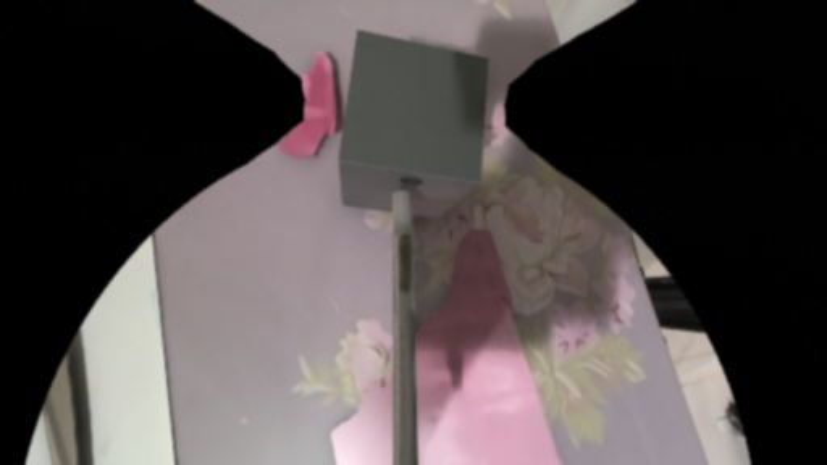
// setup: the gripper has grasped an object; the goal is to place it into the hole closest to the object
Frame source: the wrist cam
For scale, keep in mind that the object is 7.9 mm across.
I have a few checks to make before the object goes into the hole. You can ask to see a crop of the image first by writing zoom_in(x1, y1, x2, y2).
zoom_in(330, 130, 500, 300)
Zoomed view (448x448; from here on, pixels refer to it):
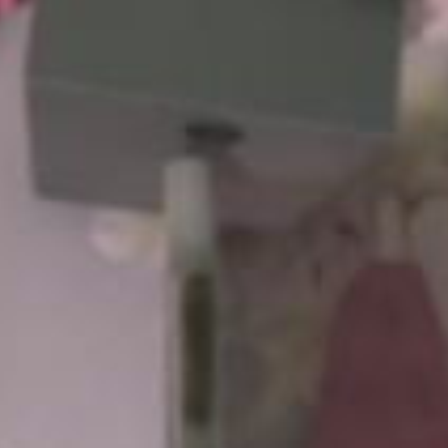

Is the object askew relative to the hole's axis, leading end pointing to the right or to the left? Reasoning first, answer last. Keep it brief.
Leading end at (190, 168)
30 mm back along its center line: (192, 347)
If it were straight, that would be at (171, 353)
The difference has a component of 21.0 px to the right
At about 6.55 px/mm, that's 21.0 / 6.55 = 3.2 mm
Its tail end leans asin(3.2 / 30) = 6° that way, so its leading end points to the left
Final answer: left

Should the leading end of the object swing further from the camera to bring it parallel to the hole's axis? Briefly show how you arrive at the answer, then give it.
If it were straight, the object would be seen about 73° from end-on
It's seen about 62° from end-on
Its tail end leans 73 - 62 = 11° nearer to the camera, so its leading end points further from the camera
Final answer: no
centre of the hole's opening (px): (214, 133)
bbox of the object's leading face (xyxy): [166, 156, 215, 179]
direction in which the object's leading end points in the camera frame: [-0.02, -0.93, 0.38]
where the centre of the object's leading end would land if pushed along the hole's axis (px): (194, 135)
